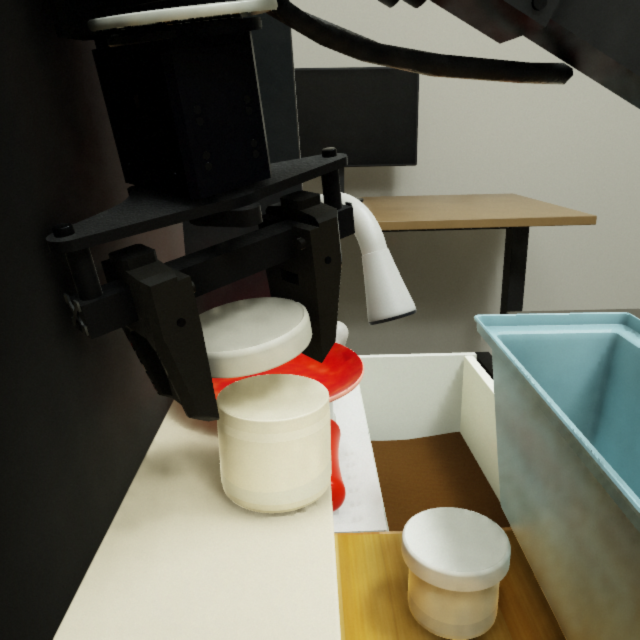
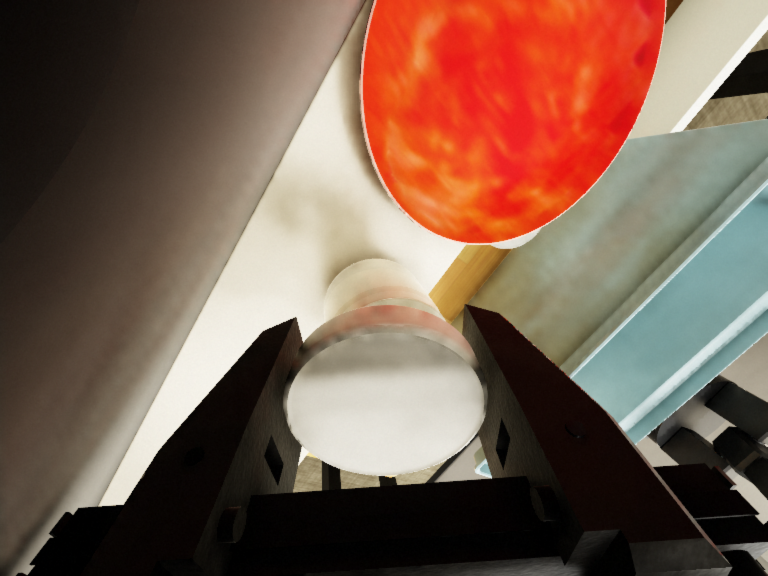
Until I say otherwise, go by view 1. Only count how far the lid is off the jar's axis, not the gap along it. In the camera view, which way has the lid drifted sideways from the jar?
To the left
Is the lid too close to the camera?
No.
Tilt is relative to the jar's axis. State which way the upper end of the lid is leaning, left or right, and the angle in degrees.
Left, 9 degrees
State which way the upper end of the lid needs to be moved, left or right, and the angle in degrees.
Right, 9 degrees
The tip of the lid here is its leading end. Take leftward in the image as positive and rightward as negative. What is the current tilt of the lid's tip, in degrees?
-9°
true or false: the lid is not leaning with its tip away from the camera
false
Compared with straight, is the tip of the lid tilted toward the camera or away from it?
The tip is tilted 6° away from the camera.
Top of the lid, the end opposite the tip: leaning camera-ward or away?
Camera-ward
